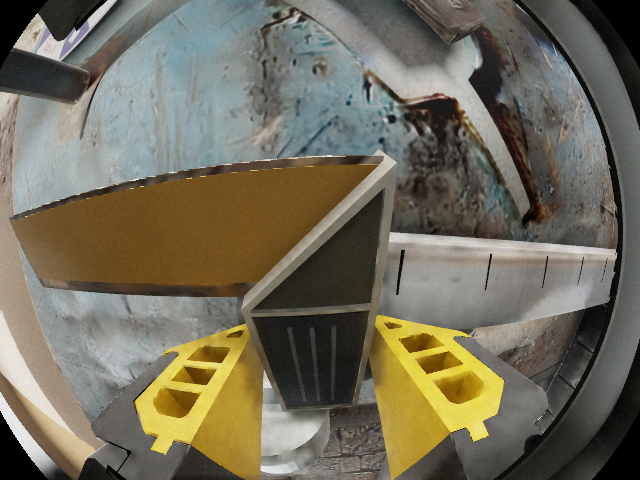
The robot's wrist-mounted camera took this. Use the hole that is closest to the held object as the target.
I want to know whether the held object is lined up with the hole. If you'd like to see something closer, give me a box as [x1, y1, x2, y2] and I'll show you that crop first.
[100, 90, 490, 480]
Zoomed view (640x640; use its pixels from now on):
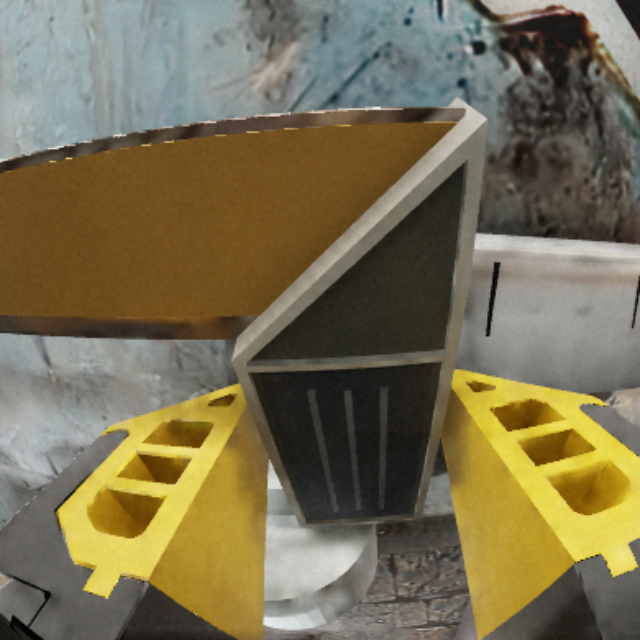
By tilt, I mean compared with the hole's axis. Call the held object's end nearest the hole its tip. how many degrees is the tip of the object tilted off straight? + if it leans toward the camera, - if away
-8.1°
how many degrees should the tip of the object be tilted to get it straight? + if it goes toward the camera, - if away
+8.1°
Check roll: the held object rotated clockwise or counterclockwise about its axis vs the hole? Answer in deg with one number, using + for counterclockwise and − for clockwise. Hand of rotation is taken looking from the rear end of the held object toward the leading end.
2.5
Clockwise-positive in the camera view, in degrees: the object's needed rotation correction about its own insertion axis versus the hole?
2.5°
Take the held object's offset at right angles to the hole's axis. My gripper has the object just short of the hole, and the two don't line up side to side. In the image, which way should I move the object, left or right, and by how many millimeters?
Left, 30 mm
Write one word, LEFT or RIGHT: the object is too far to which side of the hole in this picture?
RIGHT
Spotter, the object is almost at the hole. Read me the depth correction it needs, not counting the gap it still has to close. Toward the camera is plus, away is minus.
-10 mm
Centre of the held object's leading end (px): (359, 506)
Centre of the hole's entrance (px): (270, 507)
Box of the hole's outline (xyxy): [209, 485, 332, 529]
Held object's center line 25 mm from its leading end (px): (356, 475)
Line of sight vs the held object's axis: 22.0 degrees
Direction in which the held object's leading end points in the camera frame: [0.03, 0.85, 0.53]
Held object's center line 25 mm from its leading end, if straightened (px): (354, 465)
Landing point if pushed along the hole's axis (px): (359, 510)
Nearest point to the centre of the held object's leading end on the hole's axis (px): (269, 503)
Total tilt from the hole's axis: 8.1 degrees
